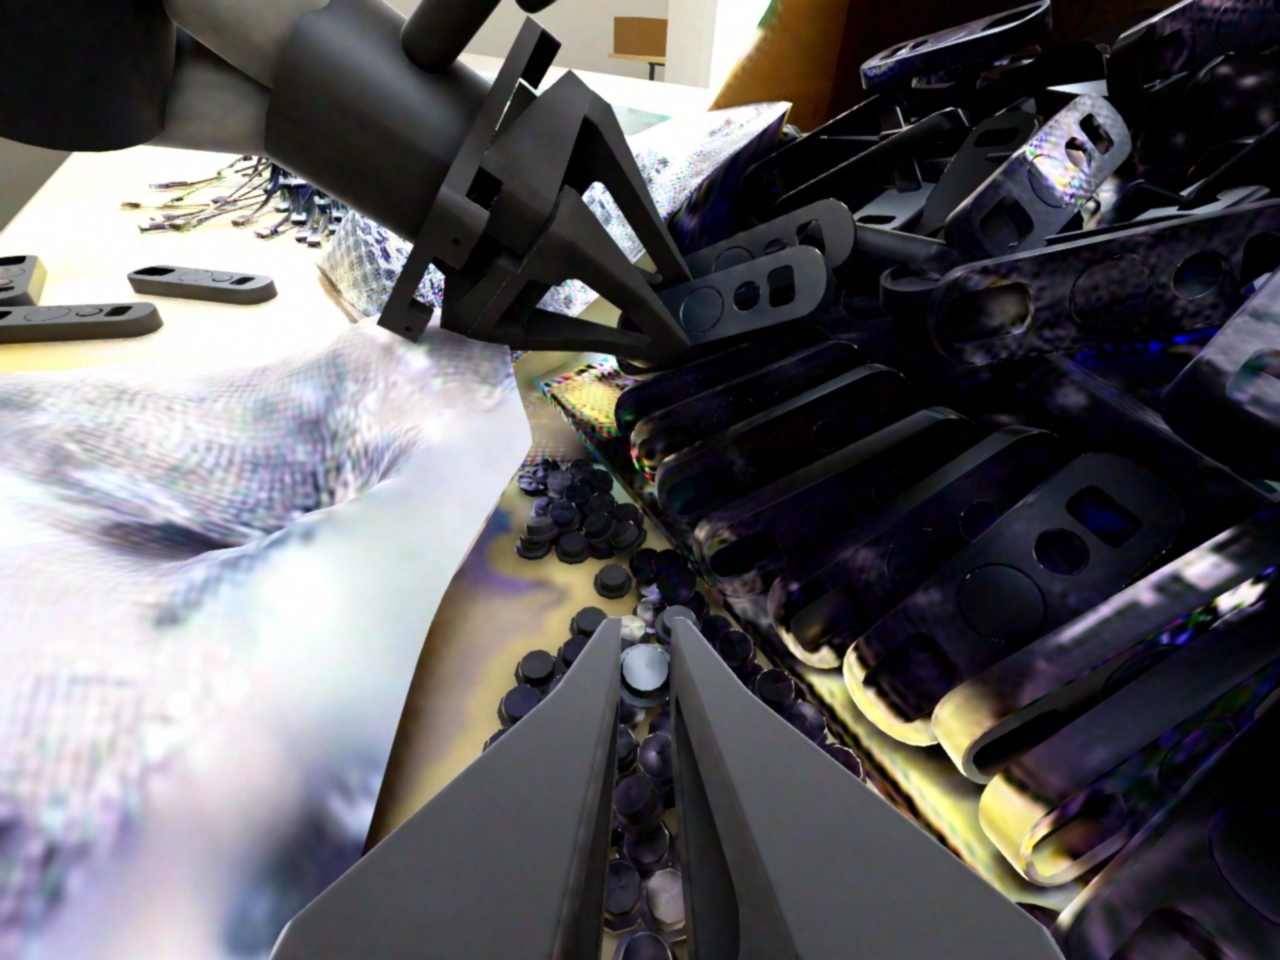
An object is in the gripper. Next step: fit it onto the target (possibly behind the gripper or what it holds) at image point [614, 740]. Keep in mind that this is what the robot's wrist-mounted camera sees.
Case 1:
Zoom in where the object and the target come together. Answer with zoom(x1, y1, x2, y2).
zoom(500, 580, 760, 840)
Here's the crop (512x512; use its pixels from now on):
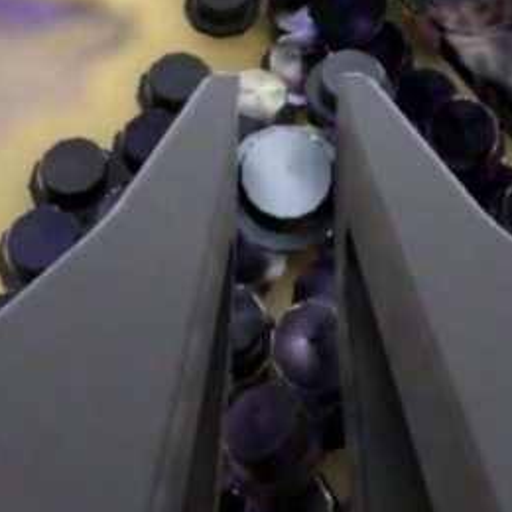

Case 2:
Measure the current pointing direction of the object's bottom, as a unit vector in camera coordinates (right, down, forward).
[-0.03, 0.63, 0.77]

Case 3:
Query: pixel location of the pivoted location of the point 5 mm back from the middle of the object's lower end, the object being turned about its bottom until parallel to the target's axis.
[287, 162]

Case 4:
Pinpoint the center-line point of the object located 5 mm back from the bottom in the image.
[286, 172]

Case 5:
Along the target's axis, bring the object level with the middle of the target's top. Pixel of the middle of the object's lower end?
[270, 343]

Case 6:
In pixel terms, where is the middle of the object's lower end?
[284, 190]

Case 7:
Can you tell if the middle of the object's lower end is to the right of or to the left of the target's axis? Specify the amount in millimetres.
right, 5.7 mm

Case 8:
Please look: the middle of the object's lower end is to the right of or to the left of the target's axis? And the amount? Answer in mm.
right, 5.7 mm

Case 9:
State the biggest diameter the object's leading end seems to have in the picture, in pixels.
126 px

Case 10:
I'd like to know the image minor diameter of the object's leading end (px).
121 px

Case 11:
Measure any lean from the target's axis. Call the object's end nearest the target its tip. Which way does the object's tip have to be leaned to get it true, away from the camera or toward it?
Toward

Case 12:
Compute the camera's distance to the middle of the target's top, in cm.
15.4 cm

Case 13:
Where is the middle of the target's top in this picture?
[226, 316]

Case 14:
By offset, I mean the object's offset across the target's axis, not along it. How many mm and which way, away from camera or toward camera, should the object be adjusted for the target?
3.1 mm away from the camera.
